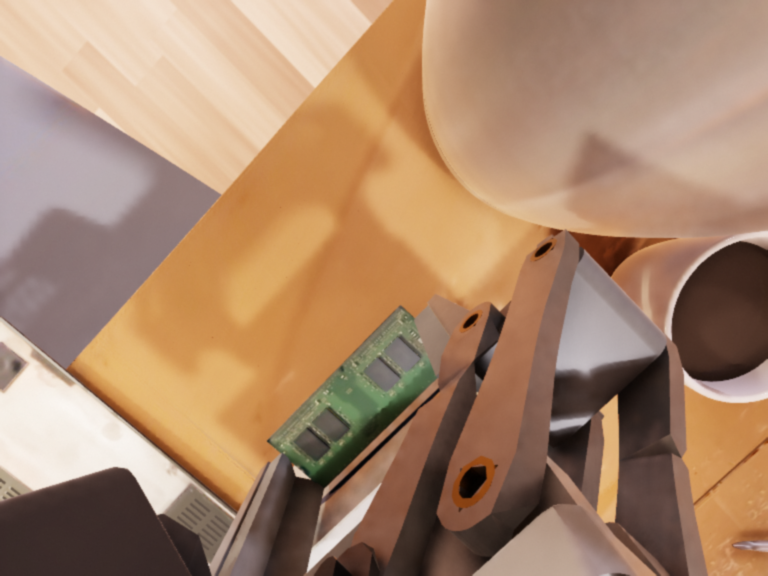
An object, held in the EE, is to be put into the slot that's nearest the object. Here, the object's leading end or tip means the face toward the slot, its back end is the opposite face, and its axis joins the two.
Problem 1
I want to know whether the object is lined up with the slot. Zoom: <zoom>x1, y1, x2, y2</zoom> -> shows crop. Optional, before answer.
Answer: <zoom>280, 270, 560, 550</zoom>
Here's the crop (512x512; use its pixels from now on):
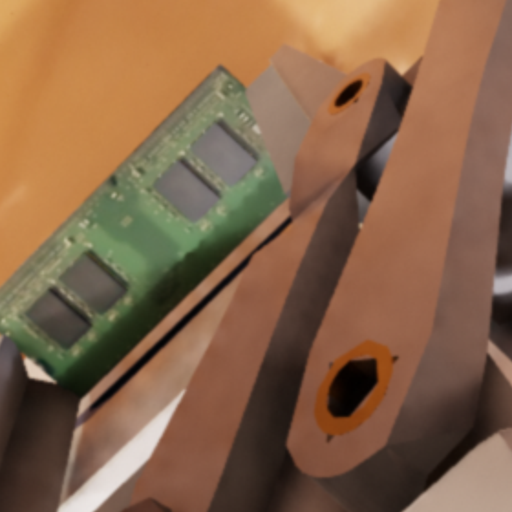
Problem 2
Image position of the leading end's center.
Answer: [198, 284]
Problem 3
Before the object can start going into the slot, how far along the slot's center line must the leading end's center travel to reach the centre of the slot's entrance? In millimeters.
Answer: 4.6 mm
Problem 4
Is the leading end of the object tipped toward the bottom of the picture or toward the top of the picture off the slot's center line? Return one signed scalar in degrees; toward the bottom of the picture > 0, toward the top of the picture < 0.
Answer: -0.7
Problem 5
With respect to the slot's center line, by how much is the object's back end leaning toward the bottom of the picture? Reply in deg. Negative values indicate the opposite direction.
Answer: 0.7
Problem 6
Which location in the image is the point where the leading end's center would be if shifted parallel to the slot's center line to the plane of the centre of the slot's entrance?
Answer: [215, 299]
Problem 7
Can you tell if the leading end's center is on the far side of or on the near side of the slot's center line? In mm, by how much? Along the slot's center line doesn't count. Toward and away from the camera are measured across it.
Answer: near side, 2.4 mm
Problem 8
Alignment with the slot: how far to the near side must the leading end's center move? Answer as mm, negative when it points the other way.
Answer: -2.4
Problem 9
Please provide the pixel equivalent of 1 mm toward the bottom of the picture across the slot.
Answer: 5.0
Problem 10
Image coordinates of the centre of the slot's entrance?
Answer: [212, 295]
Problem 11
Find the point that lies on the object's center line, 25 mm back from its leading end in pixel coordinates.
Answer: [108, 202]
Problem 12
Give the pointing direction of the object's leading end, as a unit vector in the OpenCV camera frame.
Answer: [0.72, 0.69, 0.12]
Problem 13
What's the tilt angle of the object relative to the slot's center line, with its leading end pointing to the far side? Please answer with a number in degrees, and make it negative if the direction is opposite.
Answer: -0.3
